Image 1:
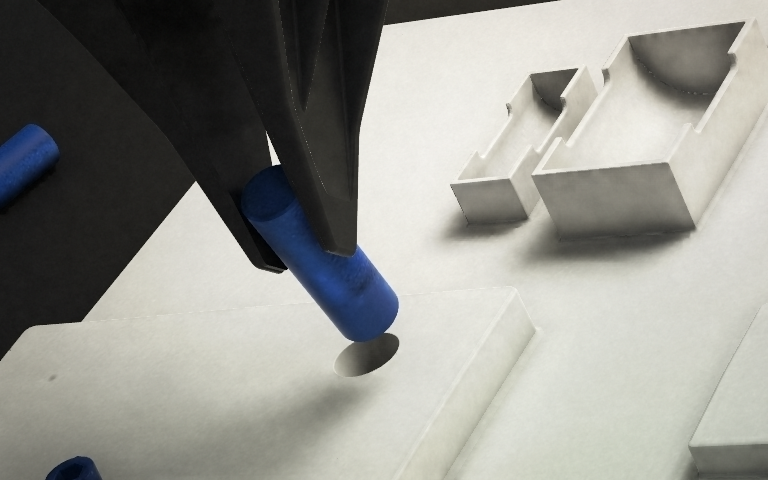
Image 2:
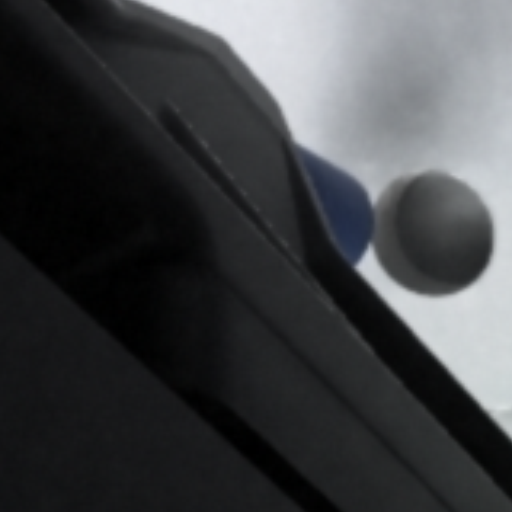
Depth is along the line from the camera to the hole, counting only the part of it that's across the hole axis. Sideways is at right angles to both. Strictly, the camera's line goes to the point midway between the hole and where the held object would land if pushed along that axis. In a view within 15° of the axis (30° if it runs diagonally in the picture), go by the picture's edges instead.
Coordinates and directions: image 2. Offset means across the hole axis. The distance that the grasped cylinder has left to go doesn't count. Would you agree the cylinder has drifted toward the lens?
No

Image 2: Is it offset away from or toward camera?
Away

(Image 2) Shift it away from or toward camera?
Toward

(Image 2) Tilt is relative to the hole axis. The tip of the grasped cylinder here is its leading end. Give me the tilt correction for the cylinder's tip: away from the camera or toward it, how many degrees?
Away from the camera, 2°

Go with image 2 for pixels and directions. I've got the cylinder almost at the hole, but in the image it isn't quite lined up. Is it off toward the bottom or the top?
top

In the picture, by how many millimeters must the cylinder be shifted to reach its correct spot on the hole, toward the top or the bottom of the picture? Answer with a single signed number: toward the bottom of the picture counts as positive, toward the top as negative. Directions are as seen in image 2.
+6.1 mm

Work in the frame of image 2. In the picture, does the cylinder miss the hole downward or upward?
It misses upward in the picture.

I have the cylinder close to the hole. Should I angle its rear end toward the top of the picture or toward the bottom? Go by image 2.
Bottom
